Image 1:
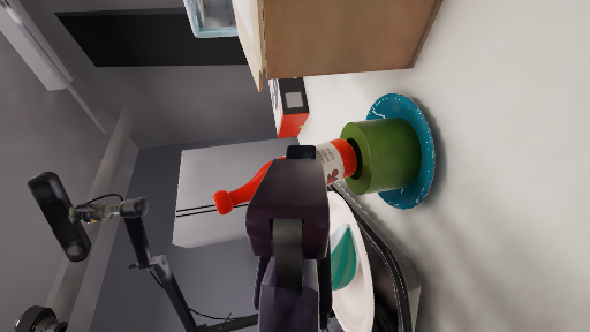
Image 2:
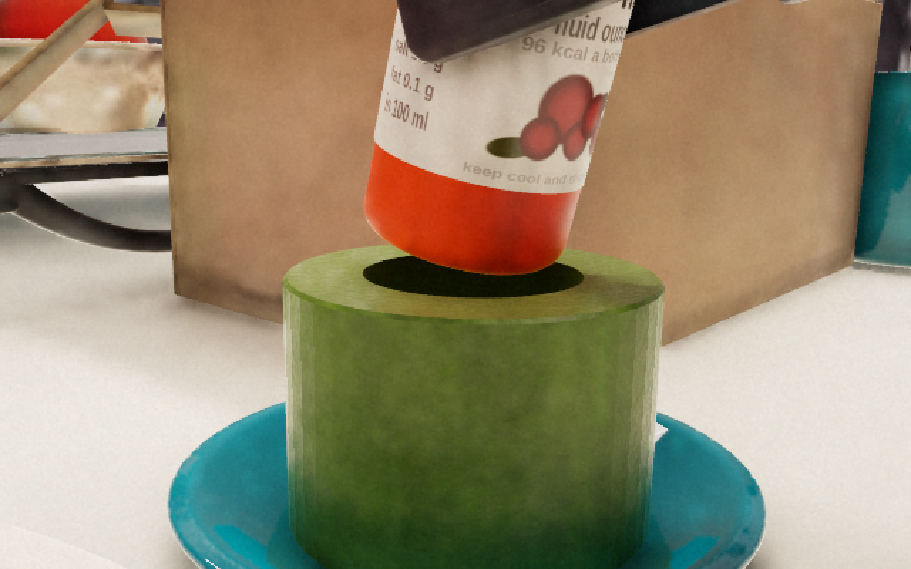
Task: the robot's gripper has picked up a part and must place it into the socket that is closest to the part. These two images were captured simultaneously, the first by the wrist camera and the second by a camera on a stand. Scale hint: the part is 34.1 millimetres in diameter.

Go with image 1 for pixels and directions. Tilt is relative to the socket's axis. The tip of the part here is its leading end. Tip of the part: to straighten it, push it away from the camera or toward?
Toward
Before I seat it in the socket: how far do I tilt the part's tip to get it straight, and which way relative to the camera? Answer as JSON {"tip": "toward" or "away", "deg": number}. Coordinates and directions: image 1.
{"tip": "toward", "deg": 10}
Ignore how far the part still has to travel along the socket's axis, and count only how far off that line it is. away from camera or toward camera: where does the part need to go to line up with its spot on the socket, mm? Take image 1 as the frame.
toward camera, 2 mm
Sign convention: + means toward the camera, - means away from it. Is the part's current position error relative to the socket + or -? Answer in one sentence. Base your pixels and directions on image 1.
The error is -.
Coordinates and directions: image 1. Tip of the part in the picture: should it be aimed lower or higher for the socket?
lower
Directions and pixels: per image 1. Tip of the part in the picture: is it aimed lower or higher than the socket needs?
higher
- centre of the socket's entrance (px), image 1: (352, 159)
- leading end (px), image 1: (345, 156)
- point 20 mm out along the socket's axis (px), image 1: (329, 162)
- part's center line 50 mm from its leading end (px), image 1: (292, 176)
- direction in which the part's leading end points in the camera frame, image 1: [0.89, -0.32, 0.33]
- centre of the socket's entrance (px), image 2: (473, 272)
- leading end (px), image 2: (460, 241)
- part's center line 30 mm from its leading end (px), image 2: (502, 60)
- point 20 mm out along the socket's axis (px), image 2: (475, 149)
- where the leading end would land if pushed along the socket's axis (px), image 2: (459, 269)
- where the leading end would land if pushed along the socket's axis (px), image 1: (350, 155)
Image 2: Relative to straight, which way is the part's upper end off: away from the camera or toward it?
Its upper end is off toward the camera.
